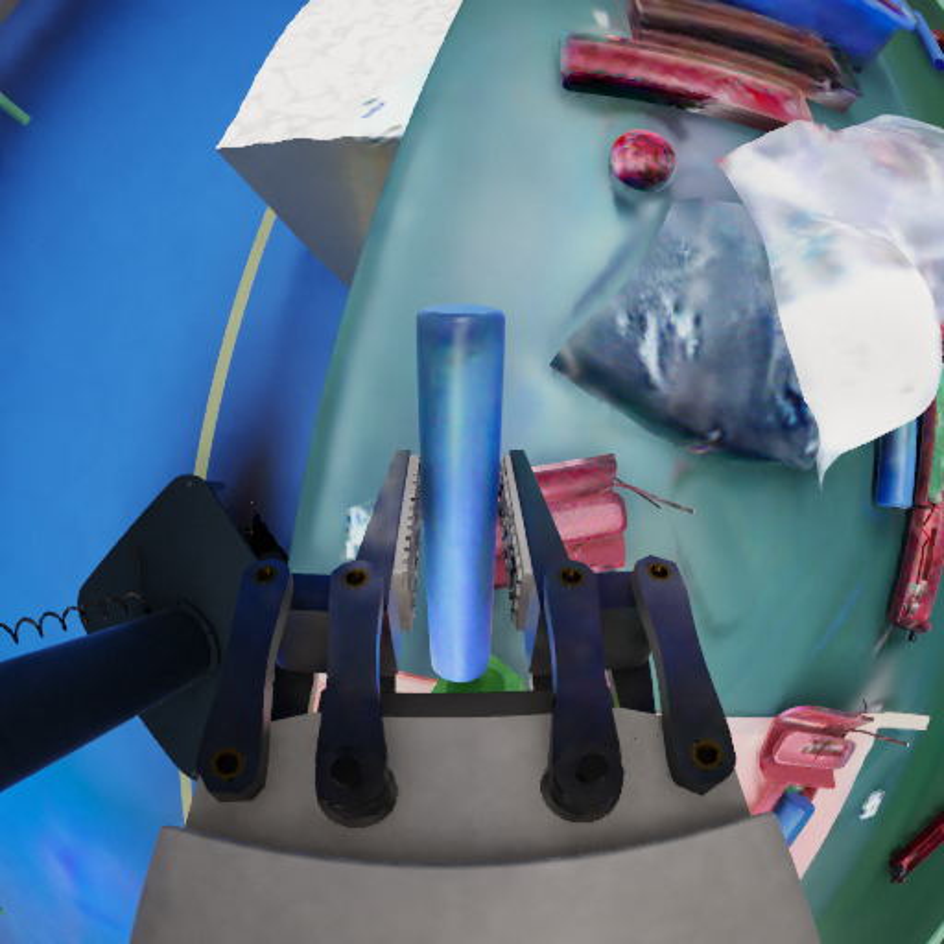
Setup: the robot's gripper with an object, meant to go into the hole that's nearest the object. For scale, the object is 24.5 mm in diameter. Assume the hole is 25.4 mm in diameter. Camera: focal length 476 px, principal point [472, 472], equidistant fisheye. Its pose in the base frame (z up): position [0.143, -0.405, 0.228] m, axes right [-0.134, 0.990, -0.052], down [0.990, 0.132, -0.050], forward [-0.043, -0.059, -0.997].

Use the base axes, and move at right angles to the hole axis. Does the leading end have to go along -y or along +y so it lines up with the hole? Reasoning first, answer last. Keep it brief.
Move right ≈ 3.2 mm, along [-0.36, 0.92, -0.15]
Move farther from the camera ≈ -11.3 mm, along [-0.44, -0.31, -0.84]
y: 3.2 × 0.92 + -11.3 × -0.31 = 6.4 mm
Final answer: +y
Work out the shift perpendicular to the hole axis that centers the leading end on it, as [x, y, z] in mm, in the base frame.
[3.8, 6.5, 9.0]
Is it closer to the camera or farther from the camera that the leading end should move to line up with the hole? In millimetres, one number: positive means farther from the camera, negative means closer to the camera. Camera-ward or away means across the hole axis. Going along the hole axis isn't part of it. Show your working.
Leading end at [460, 662], hole at [475, 688]
Gap along the axis ≈ 6.1 mm
Pushed straight in, it lands at [462, 671]
Its miss has a component of 20.3 px farther from the camera
Scale that way ≈ 1.8 px/mm
Offset = 20.3 / 1.8 = 11.3 mm
Final answer: -11.3
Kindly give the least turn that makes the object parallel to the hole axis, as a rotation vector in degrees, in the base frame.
[5, 1, 8]
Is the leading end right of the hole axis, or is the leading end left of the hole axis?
Left
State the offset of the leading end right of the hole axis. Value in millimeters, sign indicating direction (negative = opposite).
-3.2
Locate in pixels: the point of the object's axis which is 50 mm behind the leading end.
[460, 574]
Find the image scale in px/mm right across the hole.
2.4
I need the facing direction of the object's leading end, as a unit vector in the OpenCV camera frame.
[-0.01, 0.88, 0.47]
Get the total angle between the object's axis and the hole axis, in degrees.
10°
